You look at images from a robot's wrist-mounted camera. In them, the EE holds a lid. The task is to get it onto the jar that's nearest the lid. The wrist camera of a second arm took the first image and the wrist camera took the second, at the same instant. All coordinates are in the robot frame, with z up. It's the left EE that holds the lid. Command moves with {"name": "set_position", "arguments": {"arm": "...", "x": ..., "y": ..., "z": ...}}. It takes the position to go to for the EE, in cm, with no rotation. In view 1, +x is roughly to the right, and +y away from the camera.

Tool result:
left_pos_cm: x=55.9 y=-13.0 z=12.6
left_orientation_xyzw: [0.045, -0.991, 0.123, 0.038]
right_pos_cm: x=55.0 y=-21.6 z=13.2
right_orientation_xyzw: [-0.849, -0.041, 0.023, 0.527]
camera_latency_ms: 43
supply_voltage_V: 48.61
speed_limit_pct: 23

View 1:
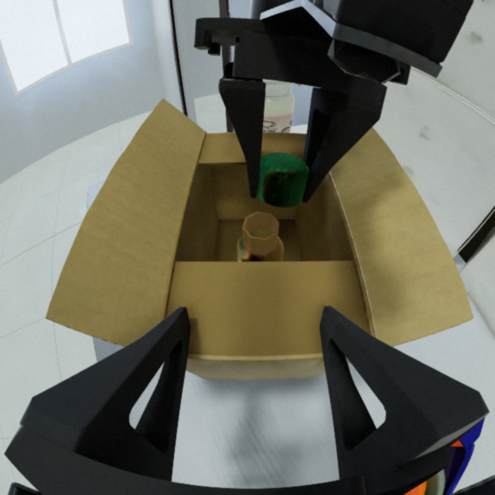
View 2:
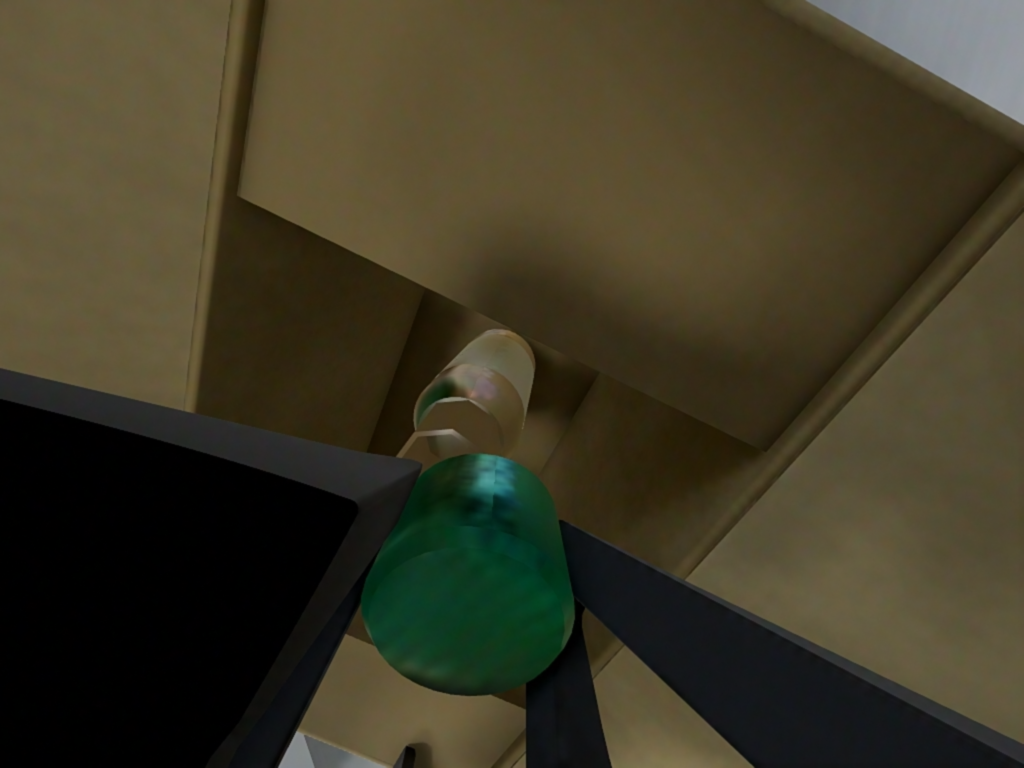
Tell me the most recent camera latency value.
43 ms
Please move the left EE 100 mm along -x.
{"name": "set_position", "arguments": {"arm": "left", "x": 45.9, "y": -13.0, "z": 12.6}}
